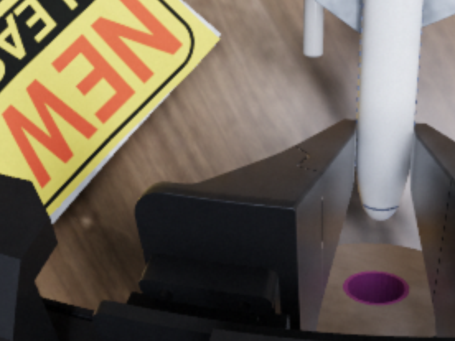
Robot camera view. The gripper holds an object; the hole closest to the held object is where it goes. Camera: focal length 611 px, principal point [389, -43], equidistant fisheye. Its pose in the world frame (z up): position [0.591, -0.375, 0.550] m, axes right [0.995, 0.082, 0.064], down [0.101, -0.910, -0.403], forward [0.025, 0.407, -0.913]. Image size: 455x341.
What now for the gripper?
Tilt the object's back end 3° away from the camera, pivoting on its leading end. Move the object 2.8 mm away from the camera. Then slide it straight in.
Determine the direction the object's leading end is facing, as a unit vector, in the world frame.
[0.05, -0.87, -0.49]
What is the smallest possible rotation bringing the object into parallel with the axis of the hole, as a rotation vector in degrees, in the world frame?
[-3, 0, -1]
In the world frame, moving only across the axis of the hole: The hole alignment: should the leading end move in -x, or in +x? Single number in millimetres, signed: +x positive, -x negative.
0.5
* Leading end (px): [379, 219]
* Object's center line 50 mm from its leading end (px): [387, 54]
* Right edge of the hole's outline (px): [405, 288]
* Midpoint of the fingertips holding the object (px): [388, 132]
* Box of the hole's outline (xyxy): [347, 273, 405, 303]
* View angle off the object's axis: 60°
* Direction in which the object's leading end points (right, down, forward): [-0.05, 0.99, 0.09]
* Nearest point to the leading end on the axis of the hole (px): [380, 215]
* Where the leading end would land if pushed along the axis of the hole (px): [374, 292]
